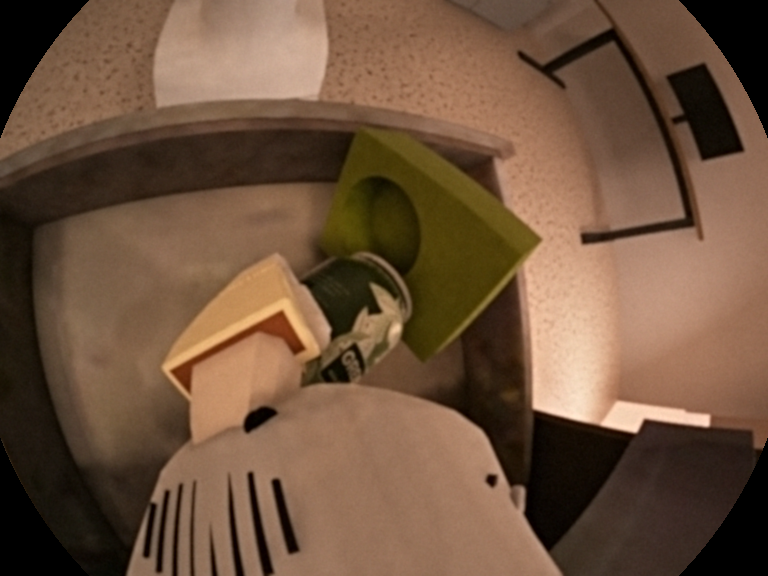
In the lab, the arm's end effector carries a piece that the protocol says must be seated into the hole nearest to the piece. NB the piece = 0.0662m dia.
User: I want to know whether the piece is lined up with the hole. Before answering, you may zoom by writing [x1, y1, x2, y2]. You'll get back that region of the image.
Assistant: [230, 140, 530, 440]
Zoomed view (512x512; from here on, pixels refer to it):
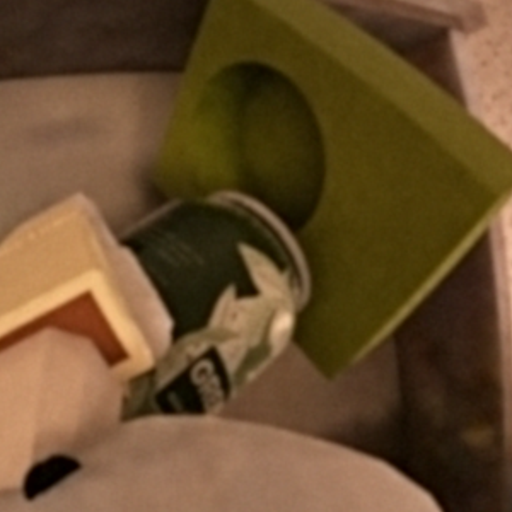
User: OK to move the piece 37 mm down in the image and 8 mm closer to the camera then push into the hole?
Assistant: Not yet. That move goes the wrong way. Swing the piece's tail end 13 degrees up in the image and 6 degrees closer to the camera, pivoting on its leading end. Move the piece 37 mm up in the image and 8 mm closer to the camera. Then guide it straight in.
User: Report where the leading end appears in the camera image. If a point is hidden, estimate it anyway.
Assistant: (252, 255)
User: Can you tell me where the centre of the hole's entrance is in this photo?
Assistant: (249, 154)
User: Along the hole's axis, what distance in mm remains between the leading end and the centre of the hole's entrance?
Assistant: 8 mm
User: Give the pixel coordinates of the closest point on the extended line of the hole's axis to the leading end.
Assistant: (234, 157)
